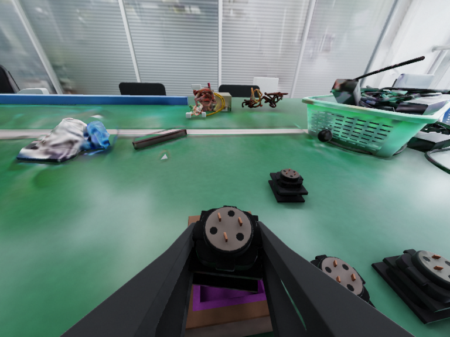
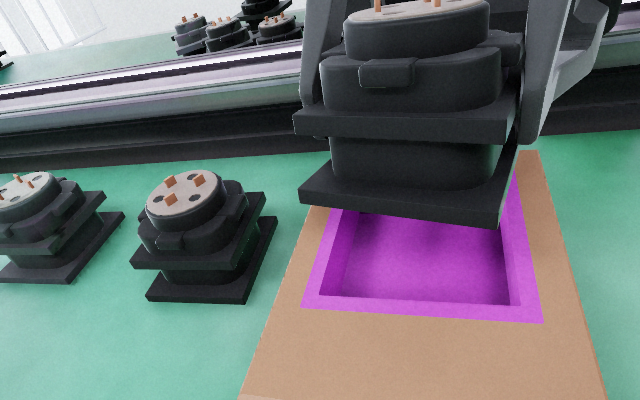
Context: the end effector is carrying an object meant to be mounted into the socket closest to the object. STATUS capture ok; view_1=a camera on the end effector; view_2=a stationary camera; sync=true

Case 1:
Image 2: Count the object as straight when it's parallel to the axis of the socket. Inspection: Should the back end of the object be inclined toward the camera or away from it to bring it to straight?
The back end should be inclined 10° toward the camera.
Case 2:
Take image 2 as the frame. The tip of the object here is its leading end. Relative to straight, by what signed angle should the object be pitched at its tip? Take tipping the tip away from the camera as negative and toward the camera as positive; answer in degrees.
-10°
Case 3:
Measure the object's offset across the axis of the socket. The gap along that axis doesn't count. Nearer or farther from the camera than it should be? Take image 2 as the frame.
farther
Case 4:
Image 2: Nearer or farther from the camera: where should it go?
nearer
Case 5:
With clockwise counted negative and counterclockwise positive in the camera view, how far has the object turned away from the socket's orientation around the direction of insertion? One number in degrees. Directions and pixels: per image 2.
-13°
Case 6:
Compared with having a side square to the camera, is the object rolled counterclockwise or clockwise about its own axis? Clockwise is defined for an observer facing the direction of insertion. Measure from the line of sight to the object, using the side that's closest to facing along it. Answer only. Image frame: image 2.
Clockwise
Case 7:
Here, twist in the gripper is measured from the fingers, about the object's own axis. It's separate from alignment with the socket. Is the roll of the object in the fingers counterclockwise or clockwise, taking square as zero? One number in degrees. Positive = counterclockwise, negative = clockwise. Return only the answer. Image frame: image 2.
-7
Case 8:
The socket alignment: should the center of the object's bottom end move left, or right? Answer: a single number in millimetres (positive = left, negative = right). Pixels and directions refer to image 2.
+1
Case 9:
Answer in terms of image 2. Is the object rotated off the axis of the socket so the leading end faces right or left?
Left
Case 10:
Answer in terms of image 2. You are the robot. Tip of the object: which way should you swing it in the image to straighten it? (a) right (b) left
a
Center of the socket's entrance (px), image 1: (227, 261)
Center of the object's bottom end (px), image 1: (226, 250)
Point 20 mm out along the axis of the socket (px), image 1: (228, 246)
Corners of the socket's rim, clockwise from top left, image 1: (199, 237), (246, 232), (263, 292), (198, 302)
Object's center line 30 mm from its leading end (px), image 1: (227, 231)
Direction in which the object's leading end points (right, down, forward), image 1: [-0.02, 0.74, 0.67]
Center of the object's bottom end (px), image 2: (418, 169)
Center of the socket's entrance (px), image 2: (418, 228)
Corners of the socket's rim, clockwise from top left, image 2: (352, 177), (501, 172), (521, 306), (318, 295)
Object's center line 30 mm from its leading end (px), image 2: (414, 37)
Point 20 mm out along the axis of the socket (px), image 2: (412, 164)
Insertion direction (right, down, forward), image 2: [0.21, 0.77, 0.60]
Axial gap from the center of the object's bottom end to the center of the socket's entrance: 17 mm
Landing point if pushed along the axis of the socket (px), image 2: (423, 223)
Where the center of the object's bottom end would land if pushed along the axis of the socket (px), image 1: (226, 263)
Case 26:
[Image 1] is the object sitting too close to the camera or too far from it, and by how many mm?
too close to the camera, 2 mm
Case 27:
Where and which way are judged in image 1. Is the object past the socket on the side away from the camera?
No
